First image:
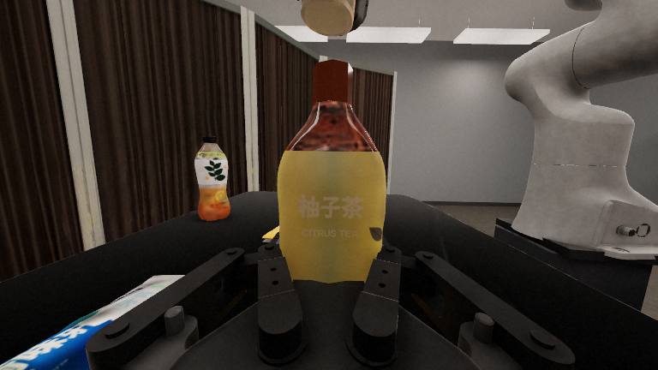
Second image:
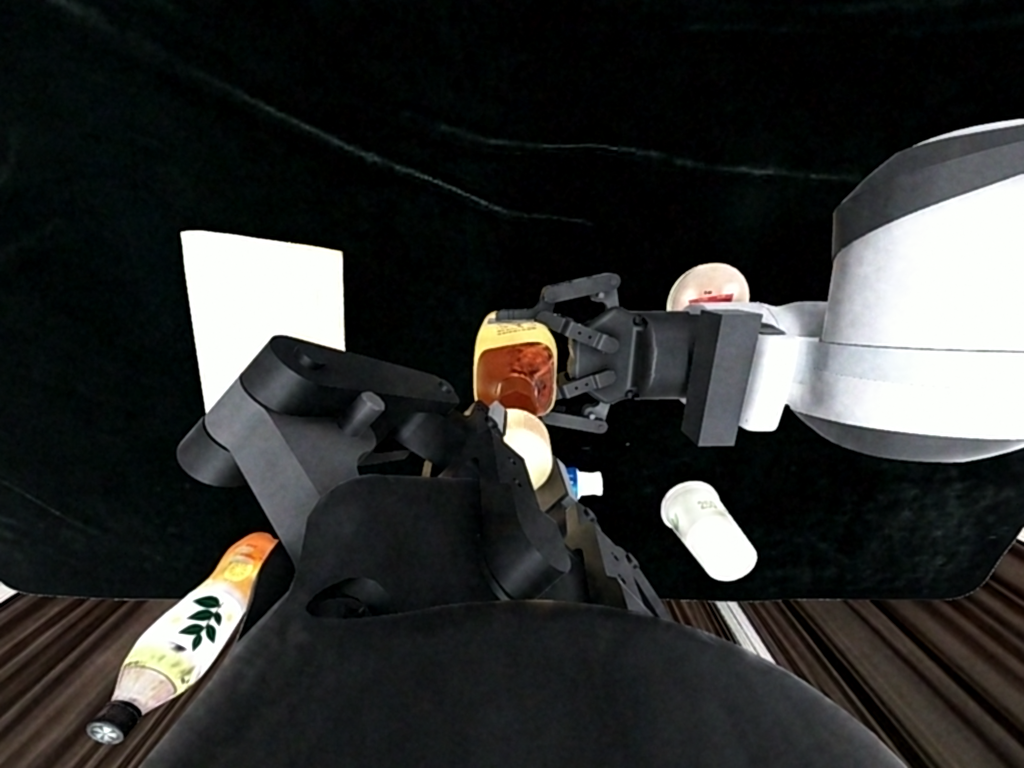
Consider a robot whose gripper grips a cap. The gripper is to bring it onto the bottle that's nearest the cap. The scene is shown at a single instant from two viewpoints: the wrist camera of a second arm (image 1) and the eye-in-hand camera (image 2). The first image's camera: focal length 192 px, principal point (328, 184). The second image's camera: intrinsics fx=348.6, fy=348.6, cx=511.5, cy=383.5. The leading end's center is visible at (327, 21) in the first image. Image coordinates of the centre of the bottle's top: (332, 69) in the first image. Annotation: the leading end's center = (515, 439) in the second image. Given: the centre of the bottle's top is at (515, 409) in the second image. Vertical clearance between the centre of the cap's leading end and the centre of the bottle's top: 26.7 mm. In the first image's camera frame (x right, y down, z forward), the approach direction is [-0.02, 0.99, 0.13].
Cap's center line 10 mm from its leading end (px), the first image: (329, 2)
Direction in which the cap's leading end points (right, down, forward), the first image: [-0.13, 0.98, 0.12]
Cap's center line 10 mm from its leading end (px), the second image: (515, 447)
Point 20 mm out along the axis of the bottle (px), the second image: (516, 425)
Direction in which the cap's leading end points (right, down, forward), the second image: [0.02, -0.21, 0.98]
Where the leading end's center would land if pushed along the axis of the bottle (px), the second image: (515, 416)
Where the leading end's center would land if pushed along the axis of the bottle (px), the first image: (326, 69)

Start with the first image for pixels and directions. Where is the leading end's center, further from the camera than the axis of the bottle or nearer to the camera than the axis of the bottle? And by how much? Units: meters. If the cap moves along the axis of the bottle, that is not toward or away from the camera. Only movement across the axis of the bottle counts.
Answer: 0.000 m

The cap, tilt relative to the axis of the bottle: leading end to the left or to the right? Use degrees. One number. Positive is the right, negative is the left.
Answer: -7

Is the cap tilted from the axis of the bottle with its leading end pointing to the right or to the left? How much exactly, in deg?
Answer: Left, 7 degrees

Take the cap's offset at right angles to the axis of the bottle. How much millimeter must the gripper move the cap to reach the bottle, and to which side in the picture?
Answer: 4 mm to the right

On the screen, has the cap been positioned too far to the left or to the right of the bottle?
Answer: It has been positioned too far to the left.
